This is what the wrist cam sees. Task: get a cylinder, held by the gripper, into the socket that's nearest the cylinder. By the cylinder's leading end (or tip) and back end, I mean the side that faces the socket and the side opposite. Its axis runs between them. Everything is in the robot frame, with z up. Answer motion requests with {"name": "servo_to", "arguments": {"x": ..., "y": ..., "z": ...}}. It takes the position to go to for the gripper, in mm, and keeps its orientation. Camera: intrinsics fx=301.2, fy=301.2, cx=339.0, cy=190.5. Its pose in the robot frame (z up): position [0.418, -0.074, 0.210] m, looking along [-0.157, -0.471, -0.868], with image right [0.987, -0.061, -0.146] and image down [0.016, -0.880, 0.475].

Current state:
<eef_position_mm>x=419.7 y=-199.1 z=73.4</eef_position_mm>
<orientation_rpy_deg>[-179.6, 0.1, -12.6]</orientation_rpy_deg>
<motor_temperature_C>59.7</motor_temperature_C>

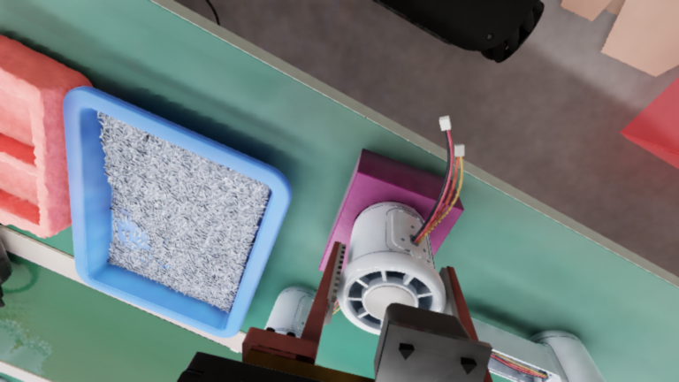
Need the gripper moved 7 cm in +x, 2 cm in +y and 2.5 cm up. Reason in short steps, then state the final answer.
Now at x=419.7 y=-199.1 z=73.4
Move by x=70.0 y=20.0 z=25.0
x: 419.7 + 70.0 = 489.7
y: -199.1 + 20.0 = -179.1
z: 73.4 + 25.0 = 98.4
Final answer: {"name": "servo_to", "arguments": {"x": 489.7, "y": -179.1, "z": 98.4}}
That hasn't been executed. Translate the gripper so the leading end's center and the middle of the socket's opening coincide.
{"name": "servo_to", "arguments": {"x": 419.3, "y": -201.9, "z": 72.4}}
